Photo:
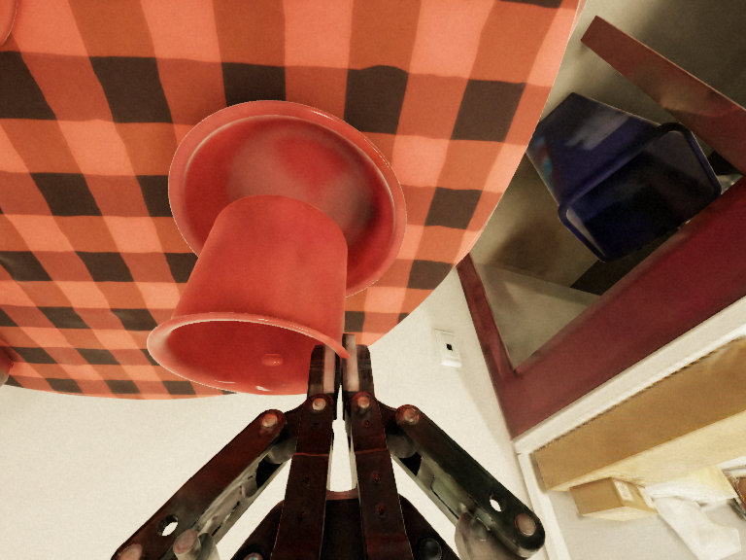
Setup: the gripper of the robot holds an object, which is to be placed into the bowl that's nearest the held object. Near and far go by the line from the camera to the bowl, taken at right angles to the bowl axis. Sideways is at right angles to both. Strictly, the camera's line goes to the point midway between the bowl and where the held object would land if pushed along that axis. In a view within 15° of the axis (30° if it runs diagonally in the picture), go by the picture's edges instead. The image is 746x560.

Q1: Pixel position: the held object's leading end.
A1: (283, 243)

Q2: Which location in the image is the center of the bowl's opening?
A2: (292, 227)

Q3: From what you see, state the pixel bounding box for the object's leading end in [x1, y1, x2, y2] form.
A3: [217, 193, 345, 280]

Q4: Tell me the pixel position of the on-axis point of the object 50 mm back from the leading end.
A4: (268, 311)

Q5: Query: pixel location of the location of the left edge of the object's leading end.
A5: (217, 226)

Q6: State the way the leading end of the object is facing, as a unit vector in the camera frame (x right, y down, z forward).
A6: [0.00, -0.80, 0.60]

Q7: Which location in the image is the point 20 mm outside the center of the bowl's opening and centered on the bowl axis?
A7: (287, 244)

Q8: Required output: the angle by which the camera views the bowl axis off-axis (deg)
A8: 36 degrees

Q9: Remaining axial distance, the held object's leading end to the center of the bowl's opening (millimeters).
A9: 30.6 mm

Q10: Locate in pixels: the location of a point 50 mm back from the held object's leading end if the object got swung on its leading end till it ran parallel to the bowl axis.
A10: (266, 302)

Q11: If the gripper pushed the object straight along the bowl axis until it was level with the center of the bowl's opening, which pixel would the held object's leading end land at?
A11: (291, 216)

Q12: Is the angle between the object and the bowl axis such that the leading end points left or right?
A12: Left

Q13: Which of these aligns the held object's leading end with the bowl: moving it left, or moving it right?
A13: Right

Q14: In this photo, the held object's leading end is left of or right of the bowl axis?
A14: Left

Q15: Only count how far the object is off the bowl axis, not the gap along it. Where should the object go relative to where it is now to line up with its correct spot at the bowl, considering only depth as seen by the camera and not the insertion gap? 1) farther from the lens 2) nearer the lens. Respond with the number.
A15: 1

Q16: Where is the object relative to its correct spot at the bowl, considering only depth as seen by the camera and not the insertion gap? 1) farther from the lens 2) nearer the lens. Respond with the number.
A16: 2

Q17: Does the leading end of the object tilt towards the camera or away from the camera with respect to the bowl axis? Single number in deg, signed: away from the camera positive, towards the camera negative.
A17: -9

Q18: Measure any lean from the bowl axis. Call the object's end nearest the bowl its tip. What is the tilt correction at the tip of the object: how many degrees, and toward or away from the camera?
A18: 9° away from the camera

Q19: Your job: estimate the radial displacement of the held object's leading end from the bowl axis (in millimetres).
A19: 9.1 mm
